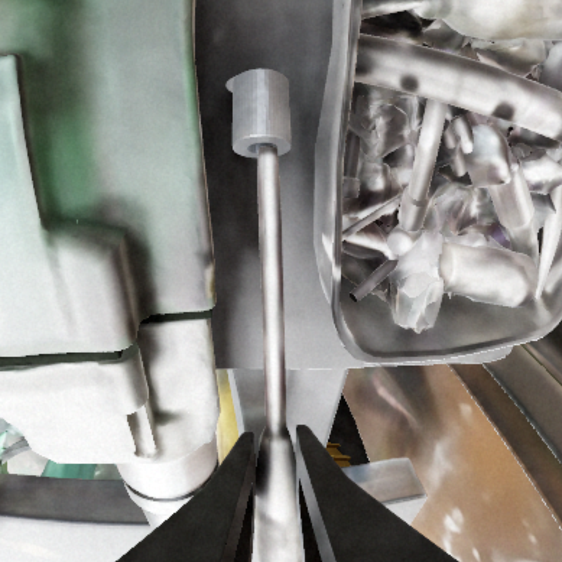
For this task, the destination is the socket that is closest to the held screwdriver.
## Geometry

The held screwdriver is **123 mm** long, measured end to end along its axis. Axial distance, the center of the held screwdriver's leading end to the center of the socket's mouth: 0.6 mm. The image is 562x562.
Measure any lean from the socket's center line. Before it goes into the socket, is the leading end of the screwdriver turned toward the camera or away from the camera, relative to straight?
toward
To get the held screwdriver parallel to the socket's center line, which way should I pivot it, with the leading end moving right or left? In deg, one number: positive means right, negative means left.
0
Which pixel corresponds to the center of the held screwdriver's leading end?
(267, 147)
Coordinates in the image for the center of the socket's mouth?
(261, 147)
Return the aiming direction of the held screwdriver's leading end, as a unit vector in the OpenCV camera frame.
[-0.03, -0.99, -0.15]
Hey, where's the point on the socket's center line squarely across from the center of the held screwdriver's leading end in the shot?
(261, 150)
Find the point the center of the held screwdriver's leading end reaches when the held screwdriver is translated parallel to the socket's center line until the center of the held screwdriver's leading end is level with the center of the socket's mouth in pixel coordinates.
(267, 145)
